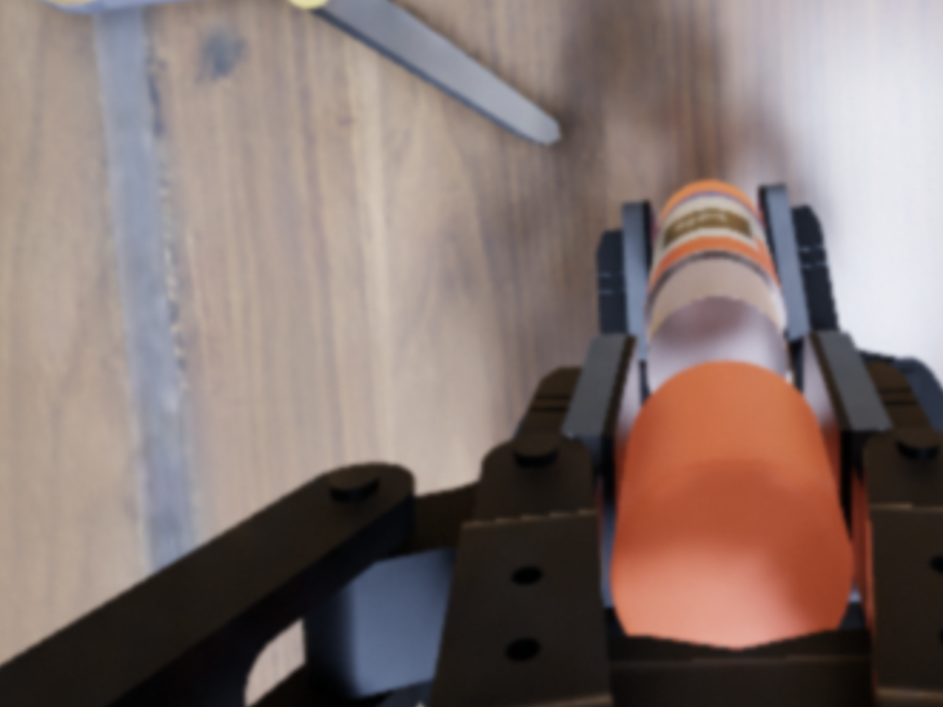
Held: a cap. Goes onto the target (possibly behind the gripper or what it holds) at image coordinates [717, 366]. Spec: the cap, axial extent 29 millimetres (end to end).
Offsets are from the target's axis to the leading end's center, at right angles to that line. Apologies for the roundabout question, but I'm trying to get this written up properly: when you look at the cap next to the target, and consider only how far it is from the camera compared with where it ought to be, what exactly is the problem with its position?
It's too far from the camera
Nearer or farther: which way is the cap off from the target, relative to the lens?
Farther
